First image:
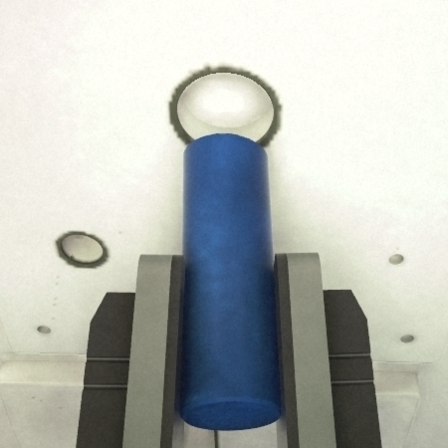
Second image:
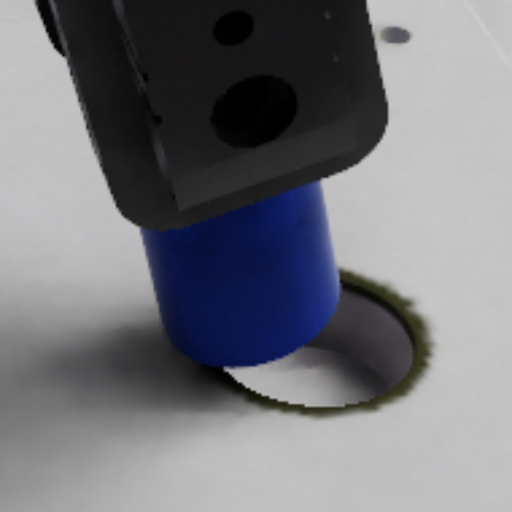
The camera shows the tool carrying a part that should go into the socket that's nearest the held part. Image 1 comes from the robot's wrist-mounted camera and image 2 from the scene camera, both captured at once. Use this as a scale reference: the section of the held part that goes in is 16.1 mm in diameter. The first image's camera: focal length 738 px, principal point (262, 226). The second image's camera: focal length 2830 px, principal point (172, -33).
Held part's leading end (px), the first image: (225, 156)
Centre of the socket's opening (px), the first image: (225, 115)
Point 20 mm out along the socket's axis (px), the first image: (219, 187)
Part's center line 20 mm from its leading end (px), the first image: (227, 250)
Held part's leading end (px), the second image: (252, 305)
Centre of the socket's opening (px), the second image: (311, 337)
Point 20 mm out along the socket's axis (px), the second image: (331, 150)
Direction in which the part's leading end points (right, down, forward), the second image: [0.17, 0.77, 0.61]
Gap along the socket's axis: 4.7 mm
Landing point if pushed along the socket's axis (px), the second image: (248, 348)
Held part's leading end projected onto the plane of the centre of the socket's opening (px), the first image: (227, 140)

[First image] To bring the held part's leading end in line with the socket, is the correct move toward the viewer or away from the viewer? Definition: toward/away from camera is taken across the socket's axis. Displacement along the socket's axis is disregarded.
Toward

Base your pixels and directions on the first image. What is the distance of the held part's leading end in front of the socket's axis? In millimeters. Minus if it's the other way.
-5.9

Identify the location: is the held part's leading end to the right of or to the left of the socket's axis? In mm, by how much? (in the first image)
0.7 mm right

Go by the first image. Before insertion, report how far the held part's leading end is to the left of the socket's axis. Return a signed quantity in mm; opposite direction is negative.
-0.7

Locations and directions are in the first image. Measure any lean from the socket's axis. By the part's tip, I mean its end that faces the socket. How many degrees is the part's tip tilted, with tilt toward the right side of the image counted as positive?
-4°

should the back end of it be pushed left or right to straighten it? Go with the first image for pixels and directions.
left

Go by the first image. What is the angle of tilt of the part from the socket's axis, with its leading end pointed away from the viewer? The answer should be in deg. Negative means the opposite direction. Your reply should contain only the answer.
-14

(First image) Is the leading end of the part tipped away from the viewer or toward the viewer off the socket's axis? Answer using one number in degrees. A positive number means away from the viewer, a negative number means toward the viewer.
-14

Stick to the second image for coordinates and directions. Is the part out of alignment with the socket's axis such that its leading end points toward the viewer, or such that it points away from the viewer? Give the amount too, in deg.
8° away

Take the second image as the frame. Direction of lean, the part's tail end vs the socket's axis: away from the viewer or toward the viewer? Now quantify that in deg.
8° toward
